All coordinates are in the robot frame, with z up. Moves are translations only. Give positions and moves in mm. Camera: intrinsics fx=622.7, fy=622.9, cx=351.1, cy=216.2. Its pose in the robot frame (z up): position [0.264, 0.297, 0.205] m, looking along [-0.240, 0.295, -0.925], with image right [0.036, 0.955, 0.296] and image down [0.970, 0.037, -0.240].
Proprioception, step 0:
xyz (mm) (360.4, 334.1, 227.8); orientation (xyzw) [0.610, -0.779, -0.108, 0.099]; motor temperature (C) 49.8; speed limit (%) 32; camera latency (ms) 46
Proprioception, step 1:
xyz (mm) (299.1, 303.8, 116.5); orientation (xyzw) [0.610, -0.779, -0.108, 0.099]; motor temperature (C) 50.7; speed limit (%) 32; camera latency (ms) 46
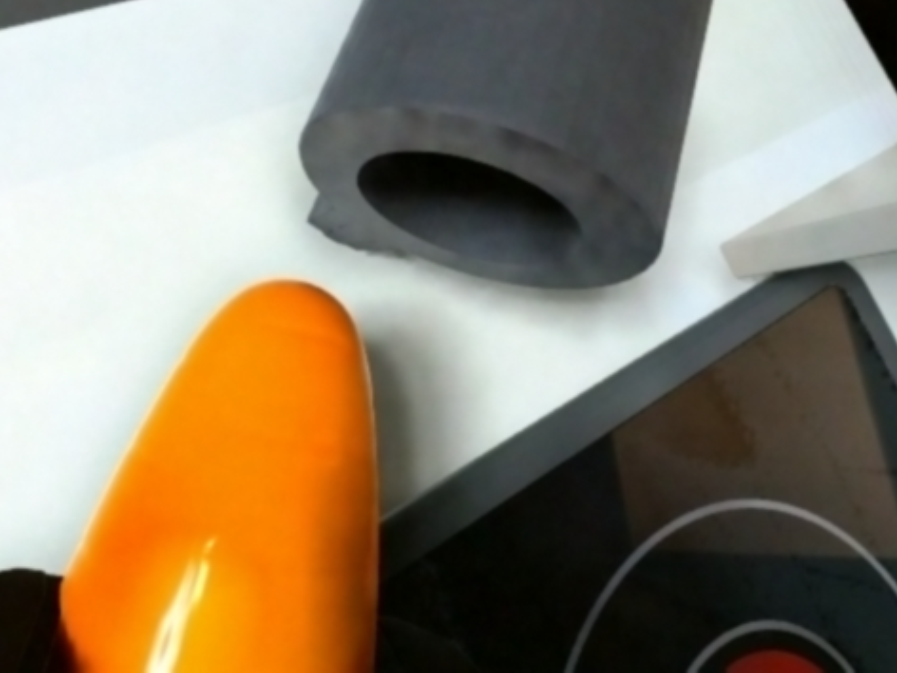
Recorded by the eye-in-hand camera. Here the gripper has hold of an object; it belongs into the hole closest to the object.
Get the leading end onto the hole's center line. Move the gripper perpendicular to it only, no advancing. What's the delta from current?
(7.0, 16.0, 3.2)
